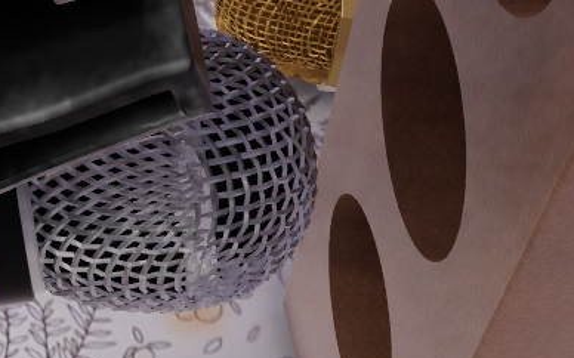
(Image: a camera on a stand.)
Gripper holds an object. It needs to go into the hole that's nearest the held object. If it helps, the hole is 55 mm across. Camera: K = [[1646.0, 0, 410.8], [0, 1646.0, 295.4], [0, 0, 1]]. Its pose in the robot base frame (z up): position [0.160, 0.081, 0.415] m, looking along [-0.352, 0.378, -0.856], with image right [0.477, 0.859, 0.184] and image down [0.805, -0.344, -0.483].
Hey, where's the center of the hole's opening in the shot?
(420, 122)

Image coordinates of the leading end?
(314, 151)

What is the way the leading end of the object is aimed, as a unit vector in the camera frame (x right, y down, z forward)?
[0.97, -0.15, 0.20]

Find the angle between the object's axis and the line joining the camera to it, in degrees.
81°

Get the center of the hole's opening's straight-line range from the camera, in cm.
32.4 cm

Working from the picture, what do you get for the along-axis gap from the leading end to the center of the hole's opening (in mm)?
25.8 mm

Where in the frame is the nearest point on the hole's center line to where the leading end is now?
(291, 135)

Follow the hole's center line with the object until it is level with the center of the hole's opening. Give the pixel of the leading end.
(449, 137)

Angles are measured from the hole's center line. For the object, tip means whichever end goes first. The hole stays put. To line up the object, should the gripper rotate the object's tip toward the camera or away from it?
Rotate the tip 4° away from the camera.

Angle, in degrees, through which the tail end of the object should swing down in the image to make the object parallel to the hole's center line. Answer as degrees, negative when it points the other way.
-2

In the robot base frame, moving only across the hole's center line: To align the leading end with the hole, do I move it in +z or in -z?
-z

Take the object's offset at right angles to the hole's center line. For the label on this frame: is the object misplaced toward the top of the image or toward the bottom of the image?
Bottom

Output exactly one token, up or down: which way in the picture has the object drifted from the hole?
down

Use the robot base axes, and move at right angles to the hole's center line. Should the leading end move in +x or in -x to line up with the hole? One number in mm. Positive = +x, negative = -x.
-12.1

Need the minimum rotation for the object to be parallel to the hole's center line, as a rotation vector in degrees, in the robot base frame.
[-4, 1, 1]

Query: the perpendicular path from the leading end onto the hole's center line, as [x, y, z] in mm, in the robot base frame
[-12.1, 3.3, -13.2]

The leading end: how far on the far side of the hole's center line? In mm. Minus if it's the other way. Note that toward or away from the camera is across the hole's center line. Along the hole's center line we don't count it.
-17.9

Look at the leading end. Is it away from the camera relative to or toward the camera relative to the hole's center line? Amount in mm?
Toward, 17.9 mm
